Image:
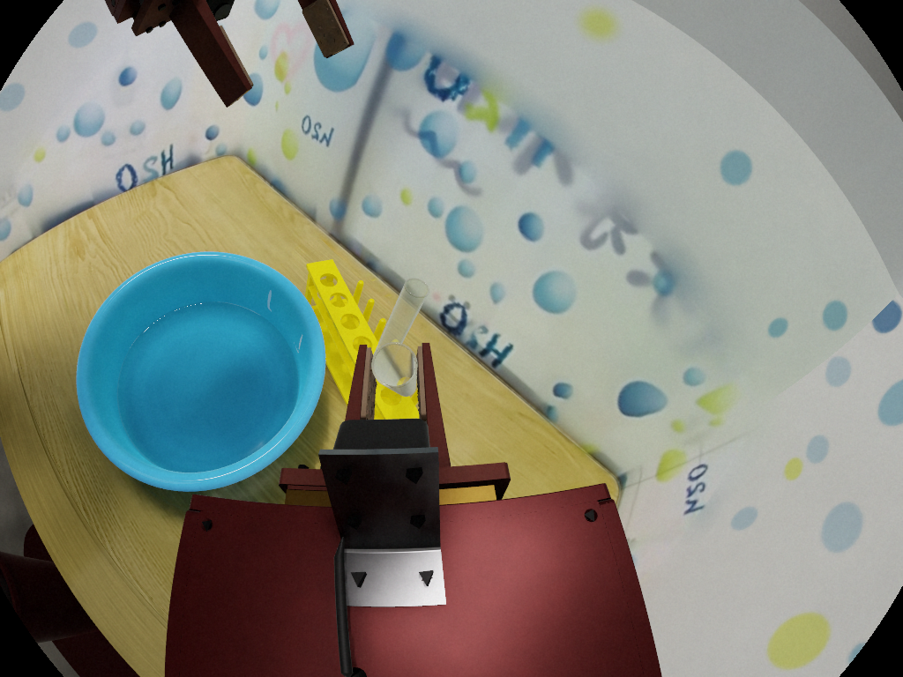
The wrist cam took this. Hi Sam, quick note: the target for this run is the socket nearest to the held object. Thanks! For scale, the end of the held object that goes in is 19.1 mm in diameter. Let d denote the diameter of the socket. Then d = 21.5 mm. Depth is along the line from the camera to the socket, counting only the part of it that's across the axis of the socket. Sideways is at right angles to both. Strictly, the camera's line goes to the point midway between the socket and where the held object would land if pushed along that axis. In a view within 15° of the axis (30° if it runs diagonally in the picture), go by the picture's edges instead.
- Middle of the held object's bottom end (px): (406, 386)
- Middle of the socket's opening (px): (391, 395)
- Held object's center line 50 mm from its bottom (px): (404, 384)
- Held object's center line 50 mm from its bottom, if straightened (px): (423, 360)
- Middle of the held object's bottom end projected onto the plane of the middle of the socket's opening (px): (403, 391)
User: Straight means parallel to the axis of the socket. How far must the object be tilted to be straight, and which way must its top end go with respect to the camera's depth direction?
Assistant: 32.0 degrees, top end away from the camera
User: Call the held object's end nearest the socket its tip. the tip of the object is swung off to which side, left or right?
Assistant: right
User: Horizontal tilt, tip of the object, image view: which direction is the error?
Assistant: Right
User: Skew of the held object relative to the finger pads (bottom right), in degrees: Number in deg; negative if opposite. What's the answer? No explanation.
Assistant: -0.3
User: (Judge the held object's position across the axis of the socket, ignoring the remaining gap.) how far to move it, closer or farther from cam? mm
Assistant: closer, 12 mm
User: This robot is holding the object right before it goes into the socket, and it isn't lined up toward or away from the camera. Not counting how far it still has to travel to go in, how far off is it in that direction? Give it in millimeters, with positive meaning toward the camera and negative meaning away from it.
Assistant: -12 mm
